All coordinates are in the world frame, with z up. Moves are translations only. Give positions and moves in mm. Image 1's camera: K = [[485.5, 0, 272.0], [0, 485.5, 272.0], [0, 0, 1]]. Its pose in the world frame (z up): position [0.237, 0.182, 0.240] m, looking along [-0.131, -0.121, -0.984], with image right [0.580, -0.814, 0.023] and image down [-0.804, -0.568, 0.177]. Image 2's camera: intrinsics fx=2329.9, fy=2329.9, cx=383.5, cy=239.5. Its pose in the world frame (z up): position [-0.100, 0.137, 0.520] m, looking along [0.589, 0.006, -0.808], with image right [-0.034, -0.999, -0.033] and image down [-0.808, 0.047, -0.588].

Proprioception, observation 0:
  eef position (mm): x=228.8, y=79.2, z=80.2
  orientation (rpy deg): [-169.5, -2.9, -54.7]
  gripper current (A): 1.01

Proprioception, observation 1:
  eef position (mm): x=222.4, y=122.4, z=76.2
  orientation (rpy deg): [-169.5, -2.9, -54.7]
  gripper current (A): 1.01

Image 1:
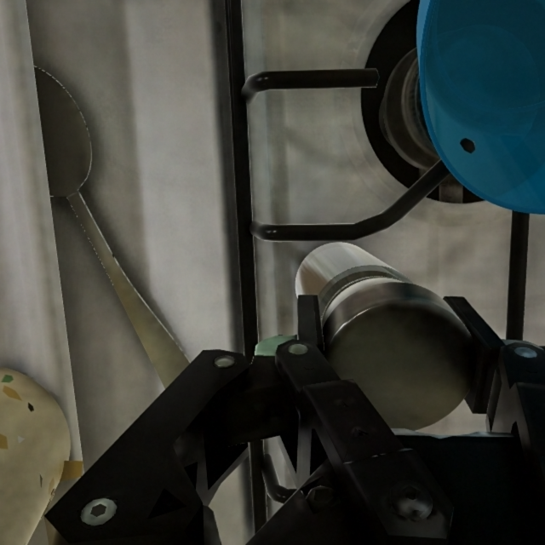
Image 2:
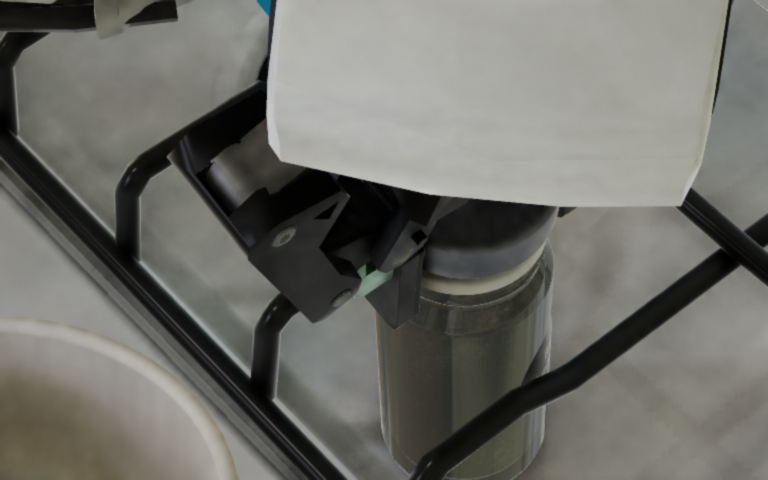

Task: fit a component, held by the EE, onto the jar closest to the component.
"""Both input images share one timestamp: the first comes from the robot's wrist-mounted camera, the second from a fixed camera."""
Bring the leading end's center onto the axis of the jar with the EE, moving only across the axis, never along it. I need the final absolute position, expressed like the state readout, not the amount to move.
x=222.1, y=122.6, z=76.2
